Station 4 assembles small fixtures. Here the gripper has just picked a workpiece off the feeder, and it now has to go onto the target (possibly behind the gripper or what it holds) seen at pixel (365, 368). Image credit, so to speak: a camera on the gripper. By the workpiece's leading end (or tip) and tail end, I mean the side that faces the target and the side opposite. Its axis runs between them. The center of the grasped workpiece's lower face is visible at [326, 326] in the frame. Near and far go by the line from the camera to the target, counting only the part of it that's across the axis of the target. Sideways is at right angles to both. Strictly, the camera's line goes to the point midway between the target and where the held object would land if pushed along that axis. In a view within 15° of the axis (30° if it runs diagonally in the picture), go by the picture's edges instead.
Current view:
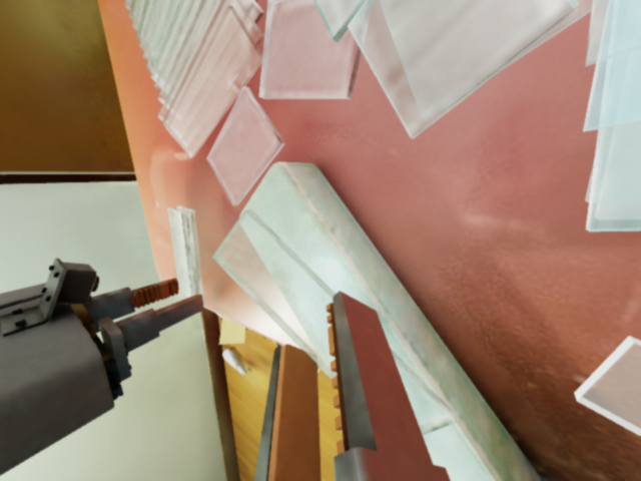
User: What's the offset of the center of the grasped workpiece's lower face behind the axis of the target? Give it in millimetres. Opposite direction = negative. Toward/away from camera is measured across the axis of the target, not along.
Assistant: -17.7
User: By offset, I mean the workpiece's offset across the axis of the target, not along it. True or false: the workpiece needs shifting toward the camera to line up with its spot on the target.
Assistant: False
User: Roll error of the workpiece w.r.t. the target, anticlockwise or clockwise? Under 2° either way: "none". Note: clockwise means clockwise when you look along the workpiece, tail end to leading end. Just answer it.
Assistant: Anticlockwise
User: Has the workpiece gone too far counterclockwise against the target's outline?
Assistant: Yes
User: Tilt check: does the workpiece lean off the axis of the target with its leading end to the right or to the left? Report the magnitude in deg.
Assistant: Left, 15°
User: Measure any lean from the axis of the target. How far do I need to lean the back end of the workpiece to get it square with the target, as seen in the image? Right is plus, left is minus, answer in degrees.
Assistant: -15°
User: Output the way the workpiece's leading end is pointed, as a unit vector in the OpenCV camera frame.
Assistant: [0.32, -0.27, 0.91]
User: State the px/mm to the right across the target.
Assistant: 2.6
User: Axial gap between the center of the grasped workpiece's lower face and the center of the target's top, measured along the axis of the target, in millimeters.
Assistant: 16.1 mm
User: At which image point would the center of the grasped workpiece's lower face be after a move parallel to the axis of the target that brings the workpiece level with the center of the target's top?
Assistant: [348, 307]
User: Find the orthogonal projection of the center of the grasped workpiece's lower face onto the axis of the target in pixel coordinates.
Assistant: [345, 395]
